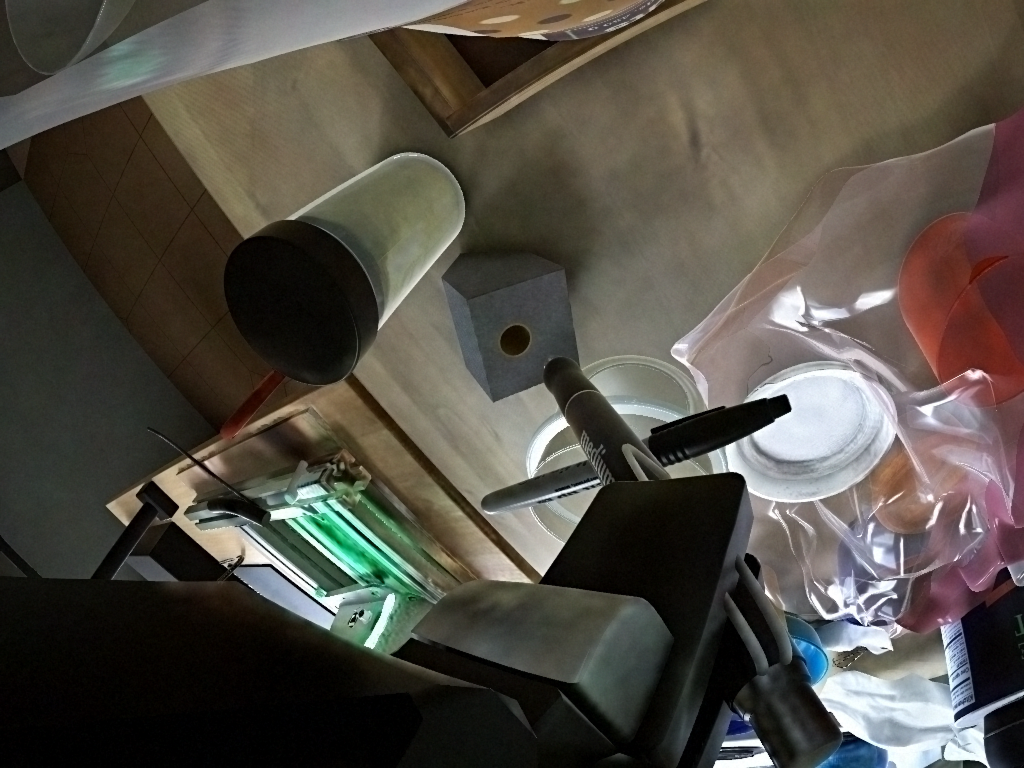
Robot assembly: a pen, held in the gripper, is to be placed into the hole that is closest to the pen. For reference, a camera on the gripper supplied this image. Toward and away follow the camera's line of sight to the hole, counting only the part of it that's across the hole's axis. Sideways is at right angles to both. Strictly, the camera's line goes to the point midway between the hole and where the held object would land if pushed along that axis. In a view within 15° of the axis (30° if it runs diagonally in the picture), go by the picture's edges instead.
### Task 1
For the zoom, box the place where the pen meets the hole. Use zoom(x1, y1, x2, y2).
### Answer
zoom(480, 260, 640, 420)
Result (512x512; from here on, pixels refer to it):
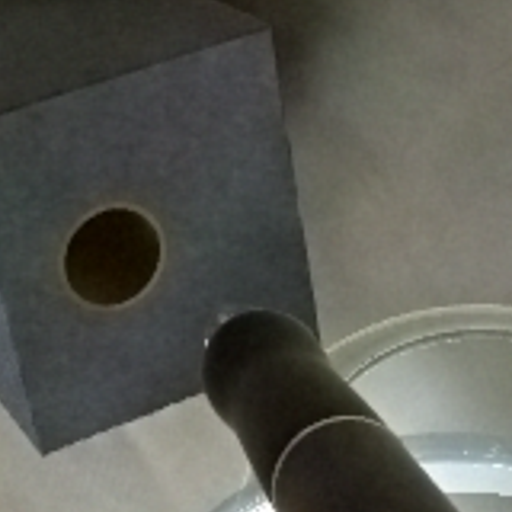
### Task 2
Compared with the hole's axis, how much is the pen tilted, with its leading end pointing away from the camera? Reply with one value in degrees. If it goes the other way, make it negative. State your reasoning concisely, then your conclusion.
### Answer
If it were straight, the pen would be seen about 35° from end-on
It's seen about 17° from end-on
Its tail end leans 35 - 17 = 18° toward the camera, so its leading end points away from the camera
Answer: 18
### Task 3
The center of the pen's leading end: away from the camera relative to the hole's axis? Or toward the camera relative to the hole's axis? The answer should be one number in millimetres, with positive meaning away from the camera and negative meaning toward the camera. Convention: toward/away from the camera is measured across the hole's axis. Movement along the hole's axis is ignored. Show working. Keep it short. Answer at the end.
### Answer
Leading end at [224, 316], hole at [112, 257]
Gap along the axis ≈ 25.4 mm
Pushed straight in, it lands at [133, 240]
Its miss has a component of 4.2 px away from the camera
Scale that way ≈ 7.15 px/mm
Offset = 4.2 / 7.15 = 0.6 mm
Answer: 0.6
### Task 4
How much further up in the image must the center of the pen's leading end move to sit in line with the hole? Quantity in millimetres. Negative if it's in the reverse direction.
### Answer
-3.2
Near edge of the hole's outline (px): [78, 228]
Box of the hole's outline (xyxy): [64, 208, 160, 305]
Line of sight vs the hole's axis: 30 degrees
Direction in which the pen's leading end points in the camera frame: [-0.10, -0.29, 0.95]
